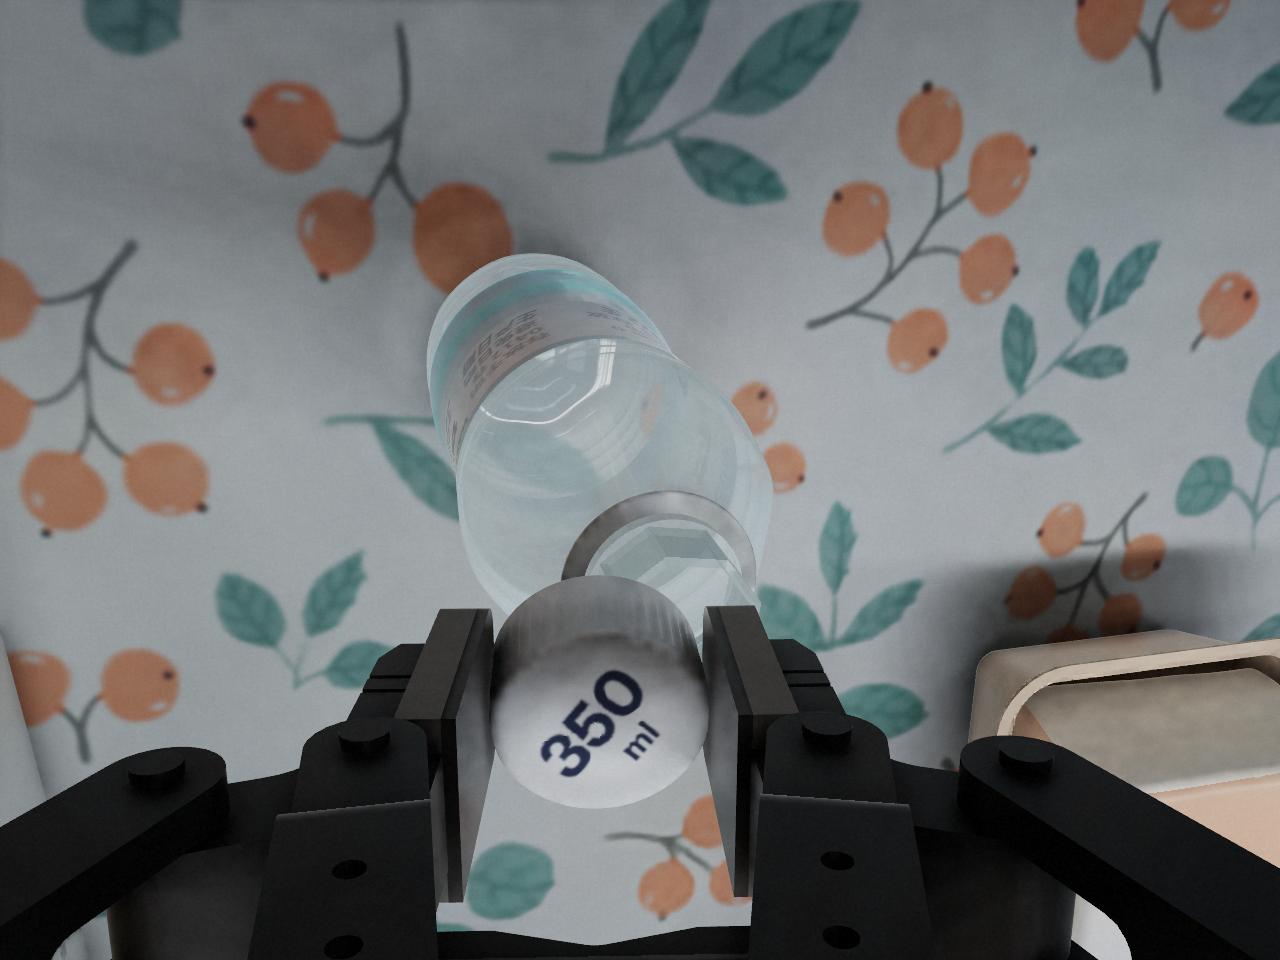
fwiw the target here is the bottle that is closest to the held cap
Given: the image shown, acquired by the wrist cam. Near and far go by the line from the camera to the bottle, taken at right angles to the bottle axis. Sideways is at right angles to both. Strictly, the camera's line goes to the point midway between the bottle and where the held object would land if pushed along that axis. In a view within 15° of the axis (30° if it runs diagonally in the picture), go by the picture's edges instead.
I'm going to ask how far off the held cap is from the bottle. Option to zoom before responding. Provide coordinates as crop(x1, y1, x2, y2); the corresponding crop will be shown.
crop(150, 290, 820, 960)
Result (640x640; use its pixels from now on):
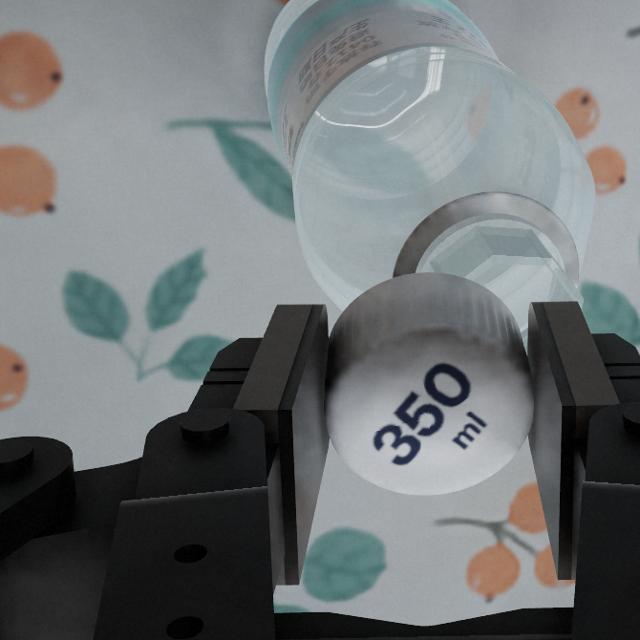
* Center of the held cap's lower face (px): [425, 356]
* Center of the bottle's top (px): [509, 323]
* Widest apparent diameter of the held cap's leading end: 197 px
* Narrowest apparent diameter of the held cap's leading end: 163 px
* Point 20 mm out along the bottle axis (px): [546, 391]
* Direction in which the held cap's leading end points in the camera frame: [-0.10, -0.43, 0.90]
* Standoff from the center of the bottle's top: 4.0 mm
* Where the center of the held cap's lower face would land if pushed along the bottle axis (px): [420, 343]

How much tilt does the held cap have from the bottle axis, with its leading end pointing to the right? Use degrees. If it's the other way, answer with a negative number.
8

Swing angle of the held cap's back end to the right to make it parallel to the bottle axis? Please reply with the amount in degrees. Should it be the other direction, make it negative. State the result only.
8

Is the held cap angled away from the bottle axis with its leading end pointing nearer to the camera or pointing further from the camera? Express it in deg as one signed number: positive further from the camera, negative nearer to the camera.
-1

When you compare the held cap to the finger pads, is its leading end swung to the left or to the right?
Left
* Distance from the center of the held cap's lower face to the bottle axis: 14.3 mm
